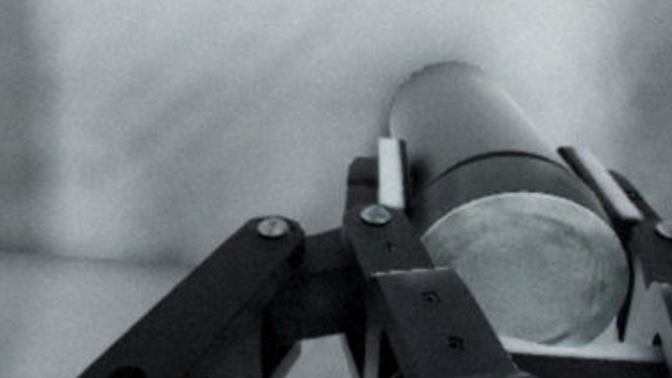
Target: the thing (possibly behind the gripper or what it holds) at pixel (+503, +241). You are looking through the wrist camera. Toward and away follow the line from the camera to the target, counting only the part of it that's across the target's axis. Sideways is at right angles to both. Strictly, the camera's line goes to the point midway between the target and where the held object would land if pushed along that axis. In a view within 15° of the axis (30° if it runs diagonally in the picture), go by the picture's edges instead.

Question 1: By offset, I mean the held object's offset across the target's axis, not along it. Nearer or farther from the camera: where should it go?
farther
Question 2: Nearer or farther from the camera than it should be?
nearer
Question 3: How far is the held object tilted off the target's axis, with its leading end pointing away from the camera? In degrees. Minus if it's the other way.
-9.0
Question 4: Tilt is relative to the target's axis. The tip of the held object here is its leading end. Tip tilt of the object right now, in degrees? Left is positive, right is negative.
-5.6°
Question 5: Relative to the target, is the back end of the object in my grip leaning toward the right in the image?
No
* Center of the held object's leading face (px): x=503, y=243
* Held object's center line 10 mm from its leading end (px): x=511, y=276
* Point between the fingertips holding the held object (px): x=477, y=175
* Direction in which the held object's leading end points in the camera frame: [0.06, -0.40, 0.92]
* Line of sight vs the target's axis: 29.3°
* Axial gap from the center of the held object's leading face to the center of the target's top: 4.8 mm
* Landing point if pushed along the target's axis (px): x=498, y=232
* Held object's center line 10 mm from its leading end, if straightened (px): x=514, y=268
